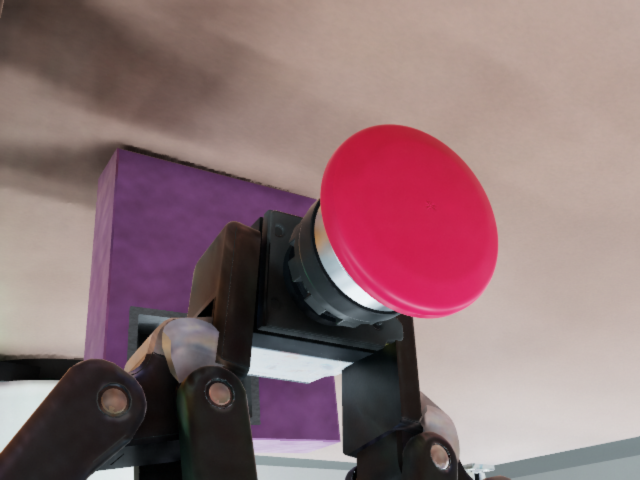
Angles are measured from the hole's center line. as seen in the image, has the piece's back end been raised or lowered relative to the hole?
it's been lowered.
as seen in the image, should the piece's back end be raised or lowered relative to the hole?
it should be raised.
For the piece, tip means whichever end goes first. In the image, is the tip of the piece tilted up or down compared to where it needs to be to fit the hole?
up
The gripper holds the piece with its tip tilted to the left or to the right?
The tip is tilted to the right.
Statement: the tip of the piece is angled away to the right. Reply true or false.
true
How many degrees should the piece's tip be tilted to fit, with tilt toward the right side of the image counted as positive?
-4°
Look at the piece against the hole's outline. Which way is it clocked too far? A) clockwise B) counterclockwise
A
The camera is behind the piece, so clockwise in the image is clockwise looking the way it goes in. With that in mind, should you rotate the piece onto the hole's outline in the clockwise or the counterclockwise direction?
Rotate it in the counterclockwise direction.
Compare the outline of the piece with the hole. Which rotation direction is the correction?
Counterclockwise
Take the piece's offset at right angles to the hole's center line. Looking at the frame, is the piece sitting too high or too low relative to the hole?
Too high
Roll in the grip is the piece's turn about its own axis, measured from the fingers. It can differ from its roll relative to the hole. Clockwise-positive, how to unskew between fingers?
+8°
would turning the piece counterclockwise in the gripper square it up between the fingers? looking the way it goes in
no
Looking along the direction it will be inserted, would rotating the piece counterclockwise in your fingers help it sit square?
No
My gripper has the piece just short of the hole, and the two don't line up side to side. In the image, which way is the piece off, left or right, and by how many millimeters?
Right, 4.5 mm
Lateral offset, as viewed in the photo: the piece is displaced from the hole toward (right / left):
Right
